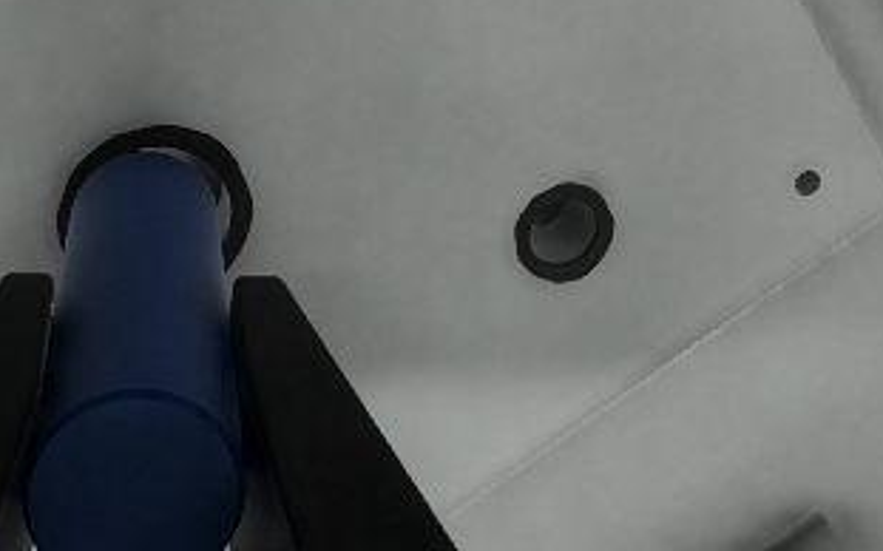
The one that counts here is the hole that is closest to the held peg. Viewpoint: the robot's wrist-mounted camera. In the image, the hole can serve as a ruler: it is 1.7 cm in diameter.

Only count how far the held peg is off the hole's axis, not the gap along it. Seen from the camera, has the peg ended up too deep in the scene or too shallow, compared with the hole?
Too shallow
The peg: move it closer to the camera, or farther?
Farther
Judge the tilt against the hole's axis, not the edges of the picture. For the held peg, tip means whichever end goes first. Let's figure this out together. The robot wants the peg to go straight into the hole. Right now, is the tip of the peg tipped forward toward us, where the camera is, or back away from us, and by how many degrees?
Back away from us, 5 degrees.
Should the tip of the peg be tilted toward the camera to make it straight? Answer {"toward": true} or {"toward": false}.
{"toward": true}
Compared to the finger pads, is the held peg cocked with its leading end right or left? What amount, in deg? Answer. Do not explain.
right, 1 deg
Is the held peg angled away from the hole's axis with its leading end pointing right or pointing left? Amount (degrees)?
right, 4 deg
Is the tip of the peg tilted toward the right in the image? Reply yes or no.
yes
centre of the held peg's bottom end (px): [144, 220]
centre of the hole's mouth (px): [155, 218]
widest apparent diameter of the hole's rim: 154 px
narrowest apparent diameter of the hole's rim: 138 px
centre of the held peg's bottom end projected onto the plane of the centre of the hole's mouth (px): [142, 203]
